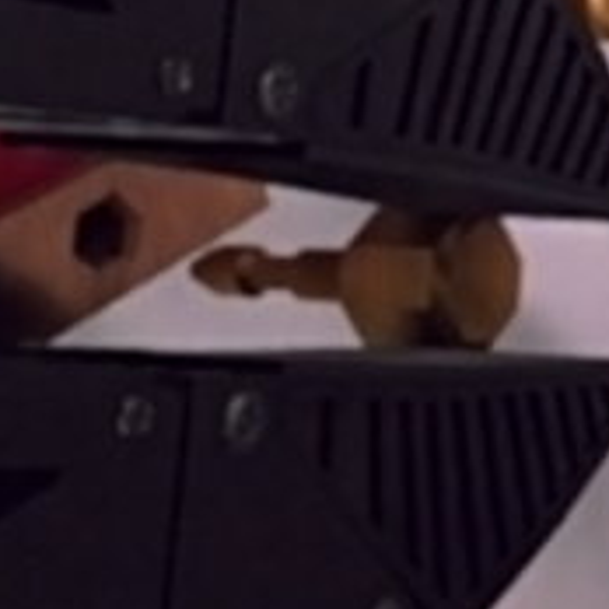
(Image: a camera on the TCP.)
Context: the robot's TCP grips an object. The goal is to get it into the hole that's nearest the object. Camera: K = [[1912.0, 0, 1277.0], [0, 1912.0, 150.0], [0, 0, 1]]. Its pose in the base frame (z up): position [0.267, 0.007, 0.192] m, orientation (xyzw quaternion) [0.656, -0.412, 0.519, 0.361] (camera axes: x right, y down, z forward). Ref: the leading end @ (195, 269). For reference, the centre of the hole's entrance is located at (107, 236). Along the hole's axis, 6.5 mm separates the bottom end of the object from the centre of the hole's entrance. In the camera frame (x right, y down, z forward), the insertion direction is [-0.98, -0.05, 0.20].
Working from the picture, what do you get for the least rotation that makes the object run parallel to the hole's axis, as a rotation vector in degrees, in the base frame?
[1, -1, 0]
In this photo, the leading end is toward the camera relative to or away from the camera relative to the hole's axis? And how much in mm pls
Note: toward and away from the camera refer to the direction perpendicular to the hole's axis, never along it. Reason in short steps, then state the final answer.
Leading end at (195, 269), hole at (107, 236)
Gap along the axis ≈ 6.5 mm
Pushed straight in, it lands at (145, 265)
Its miss has a component of 41.3 px away from the camera
Scale that way ≈ 7.09 px/mm
Offset = 41.3 / 7.09 = 5.8 mm
So: 5.8 mm away
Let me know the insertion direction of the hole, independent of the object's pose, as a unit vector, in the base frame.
[0.00, 0.00, -1.00]
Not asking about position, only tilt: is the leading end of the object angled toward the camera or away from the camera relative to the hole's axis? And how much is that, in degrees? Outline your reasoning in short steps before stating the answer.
Leading end at (195, 269)
30 mm back along its center line: (432, 280)
If it were straight, that would be at (435, 285)
The difference has a component of 2.7 px toward the camera
At about 5.8 px/mm, that's 2.7 / 5.8 = 0.5 mm
Its back end leans asin(0.5 / 30) = 1° that way, so its leading end points away from the camera
So: 1° away
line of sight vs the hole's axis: 47°
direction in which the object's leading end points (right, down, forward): [-0.98, -0.03, 0.21]
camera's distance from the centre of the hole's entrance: 24.5 cm
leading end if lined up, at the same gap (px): (158, 240)
